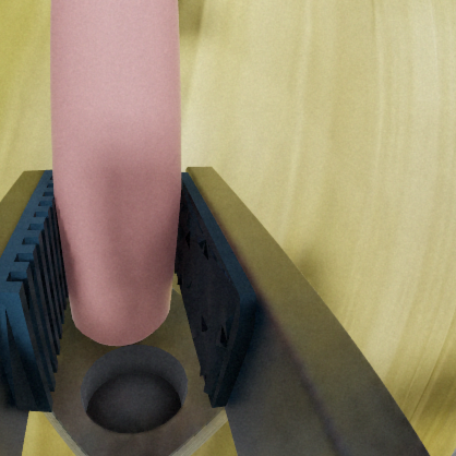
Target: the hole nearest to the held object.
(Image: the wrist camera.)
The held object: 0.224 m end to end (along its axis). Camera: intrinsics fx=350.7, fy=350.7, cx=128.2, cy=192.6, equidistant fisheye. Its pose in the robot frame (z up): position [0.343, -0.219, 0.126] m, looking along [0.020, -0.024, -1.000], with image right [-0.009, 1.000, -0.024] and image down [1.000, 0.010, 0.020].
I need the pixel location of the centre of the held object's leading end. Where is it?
[121, 316]
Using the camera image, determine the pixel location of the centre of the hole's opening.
[134, 386]
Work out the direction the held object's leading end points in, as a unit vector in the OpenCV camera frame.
[0.02, 0.88, 0.47]
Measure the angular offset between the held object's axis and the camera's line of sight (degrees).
42
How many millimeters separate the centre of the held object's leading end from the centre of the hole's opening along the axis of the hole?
8.7 mm
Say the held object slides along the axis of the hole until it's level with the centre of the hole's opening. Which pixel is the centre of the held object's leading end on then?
[122, 336]
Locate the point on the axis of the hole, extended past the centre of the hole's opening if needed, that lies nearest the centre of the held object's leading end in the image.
[134, 368]
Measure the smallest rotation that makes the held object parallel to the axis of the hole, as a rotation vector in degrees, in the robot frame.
[0, 3, -1]
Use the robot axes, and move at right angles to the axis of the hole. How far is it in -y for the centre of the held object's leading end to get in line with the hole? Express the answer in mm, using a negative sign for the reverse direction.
-3.3
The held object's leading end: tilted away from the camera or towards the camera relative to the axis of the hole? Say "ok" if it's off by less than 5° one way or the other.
ok
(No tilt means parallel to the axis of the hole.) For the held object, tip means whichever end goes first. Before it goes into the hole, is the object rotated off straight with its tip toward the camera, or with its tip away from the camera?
It's rotated with its tip toward the camera.
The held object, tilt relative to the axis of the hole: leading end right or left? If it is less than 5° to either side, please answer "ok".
ok
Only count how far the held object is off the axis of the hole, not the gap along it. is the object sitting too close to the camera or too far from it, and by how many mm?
too far from the camera, 14.8 mm
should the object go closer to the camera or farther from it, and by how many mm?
closer to the camera, 14.8 mm
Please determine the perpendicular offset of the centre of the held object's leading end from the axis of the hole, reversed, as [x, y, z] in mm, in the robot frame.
[7.3, 3.3, 12.7]
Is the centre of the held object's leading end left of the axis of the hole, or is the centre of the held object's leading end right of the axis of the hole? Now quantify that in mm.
2.8 mm left
